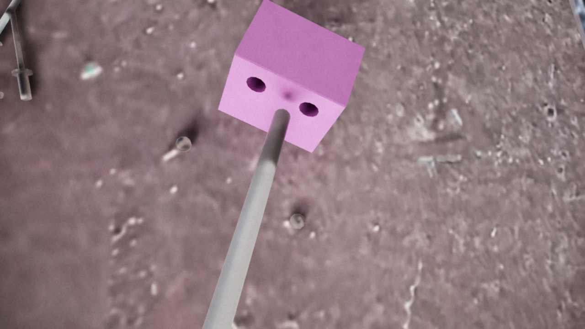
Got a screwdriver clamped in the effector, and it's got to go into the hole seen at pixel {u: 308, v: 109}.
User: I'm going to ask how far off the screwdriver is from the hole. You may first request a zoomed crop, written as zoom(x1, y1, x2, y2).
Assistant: zoom(200, 30, 380, 210)
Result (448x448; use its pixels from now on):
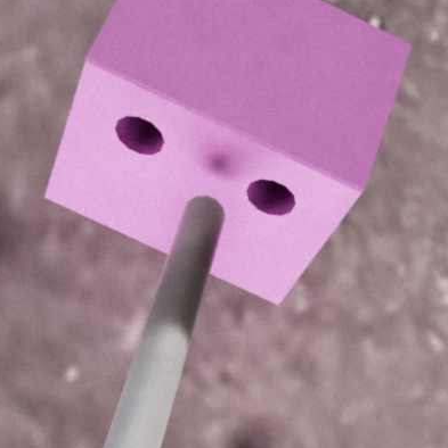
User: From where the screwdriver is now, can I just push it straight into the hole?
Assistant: Not yet. Swing the screwdriver's rear end 4 degrees left and 11 degrees away from the camera, pivoting on its leading end. Shift the screwdriver 7.1 mm right and 1.6 mm away from the camera. Then guide it straight in.
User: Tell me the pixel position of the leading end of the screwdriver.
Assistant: x=206, y=205
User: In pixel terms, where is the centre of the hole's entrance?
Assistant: x=270, y=197
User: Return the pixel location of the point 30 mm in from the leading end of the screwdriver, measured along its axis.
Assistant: x=151, y=387
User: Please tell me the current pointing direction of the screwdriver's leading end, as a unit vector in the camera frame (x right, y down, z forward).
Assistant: [0.18, -0.72, 0.67]
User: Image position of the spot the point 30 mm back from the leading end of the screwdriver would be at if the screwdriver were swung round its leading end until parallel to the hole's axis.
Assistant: x=121, y=406
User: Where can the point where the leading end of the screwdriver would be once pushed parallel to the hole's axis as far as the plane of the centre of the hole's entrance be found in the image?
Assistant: x=222, y=169
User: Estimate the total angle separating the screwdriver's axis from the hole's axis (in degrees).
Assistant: 12 degrees
